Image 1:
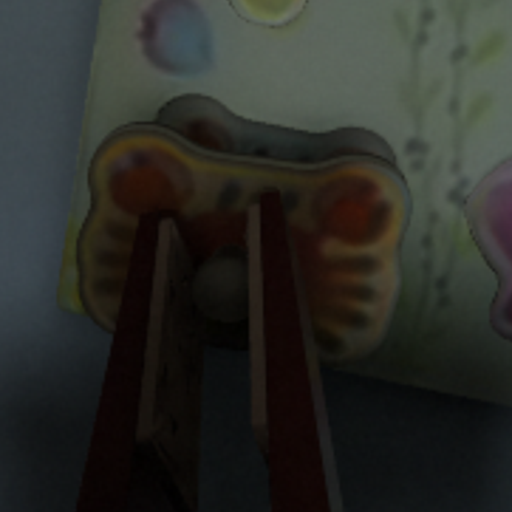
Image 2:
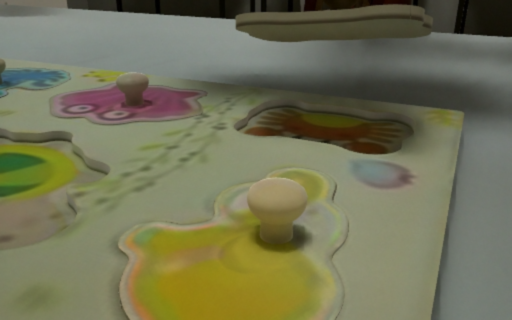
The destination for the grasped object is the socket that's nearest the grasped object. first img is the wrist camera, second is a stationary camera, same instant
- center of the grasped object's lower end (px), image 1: (242, 244)
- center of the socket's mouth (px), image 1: (262, 205)
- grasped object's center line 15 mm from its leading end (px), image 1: (237, 292)
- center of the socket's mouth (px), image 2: (324, 122)
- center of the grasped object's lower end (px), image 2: (333, 32)
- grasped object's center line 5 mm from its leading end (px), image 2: (334, 16)
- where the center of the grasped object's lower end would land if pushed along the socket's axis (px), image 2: (327, 122)
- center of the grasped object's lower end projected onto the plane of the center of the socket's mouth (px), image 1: (257, 206)

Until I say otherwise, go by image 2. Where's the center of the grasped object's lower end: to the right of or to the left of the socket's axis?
right

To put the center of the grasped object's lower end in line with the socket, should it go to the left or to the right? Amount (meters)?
left, 0.001 m

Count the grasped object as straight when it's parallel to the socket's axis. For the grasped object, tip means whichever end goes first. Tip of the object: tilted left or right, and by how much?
Right by 2°

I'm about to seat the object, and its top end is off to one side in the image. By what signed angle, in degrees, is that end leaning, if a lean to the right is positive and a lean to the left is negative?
-2°

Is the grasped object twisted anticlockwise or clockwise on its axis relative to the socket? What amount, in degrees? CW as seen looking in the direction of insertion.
anticlockwise, 3°

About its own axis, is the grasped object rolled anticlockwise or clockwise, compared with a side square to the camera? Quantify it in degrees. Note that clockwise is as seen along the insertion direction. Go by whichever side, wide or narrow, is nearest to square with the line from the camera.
clockwise, 14°

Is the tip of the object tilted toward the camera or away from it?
toward
